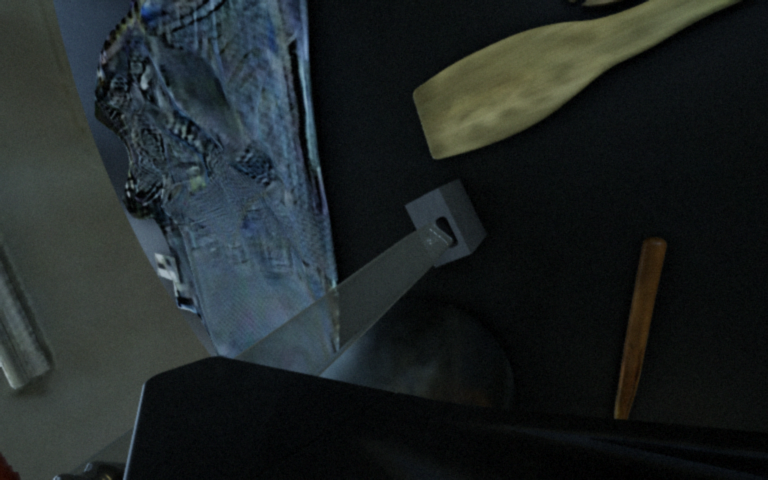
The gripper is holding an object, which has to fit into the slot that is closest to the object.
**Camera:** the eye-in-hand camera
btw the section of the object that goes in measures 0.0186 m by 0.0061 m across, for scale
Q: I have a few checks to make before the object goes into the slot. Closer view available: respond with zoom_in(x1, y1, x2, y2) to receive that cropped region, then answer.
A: zoom_in(380, 180, 500, 300)
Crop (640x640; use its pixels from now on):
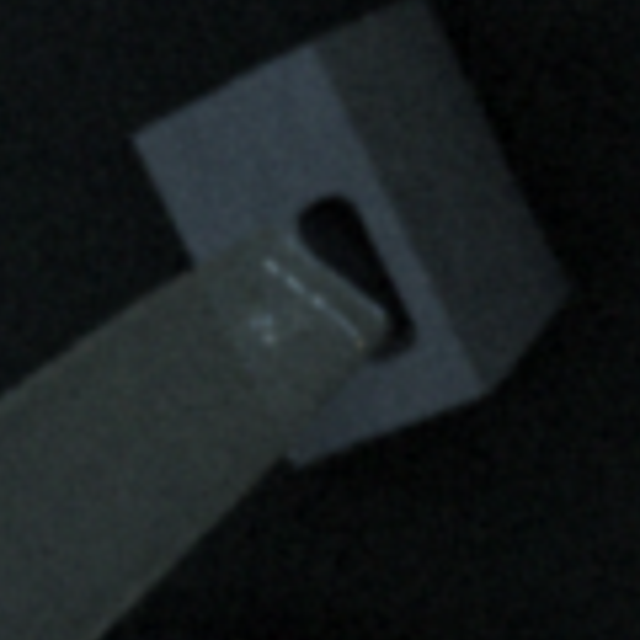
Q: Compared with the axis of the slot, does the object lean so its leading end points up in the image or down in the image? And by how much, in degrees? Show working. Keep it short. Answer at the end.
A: Leading end at [320, 286]
50 mm back along its center line: [163, 411]
If it were straight, that would be at [125, 440]
The difference has a component of 34.7 px up in the image
At about 11.02 px/mm, that's 34.7 / 11.02 = 3.1 mm
Its back end leans asin(3.1 / 50) = 4° that way, so its leading end points down in the image
Final answer: 4° down
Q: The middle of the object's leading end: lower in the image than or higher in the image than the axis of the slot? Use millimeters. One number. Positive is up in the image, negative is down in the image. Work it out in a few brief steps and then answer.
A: Leading end at [320, 286], slot at [356, 279]
Gap along the axis ≈ 8.8 mm
Pushed straight in, it lands at [346, 265]
Its miss has a component of 11.9 px up in the image
Scale that way ≈ 8.51 px/mm
Offset = 11.9 / 8.51 = 1.4 mm
Final answer: 1.4
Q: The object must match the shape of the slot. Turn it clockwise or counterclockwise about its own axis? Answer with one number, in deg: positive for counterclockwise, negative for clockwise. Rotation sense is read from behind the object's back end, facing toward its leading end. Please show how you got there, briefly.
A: Across its leading end, its midline runs from [257, 236] to [385, 337]
Matched to the slot, that would run from [284, 213] to [356, 359]
So it's rolled about 27° counterclockwise
Final answer: -27
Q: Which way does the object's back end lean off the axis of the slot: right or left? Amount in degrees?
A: 4° right
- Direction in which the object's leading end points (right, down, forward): [0.41, -0.23, 0.88]
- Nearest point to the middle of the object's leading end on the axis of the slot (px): [331, 300]
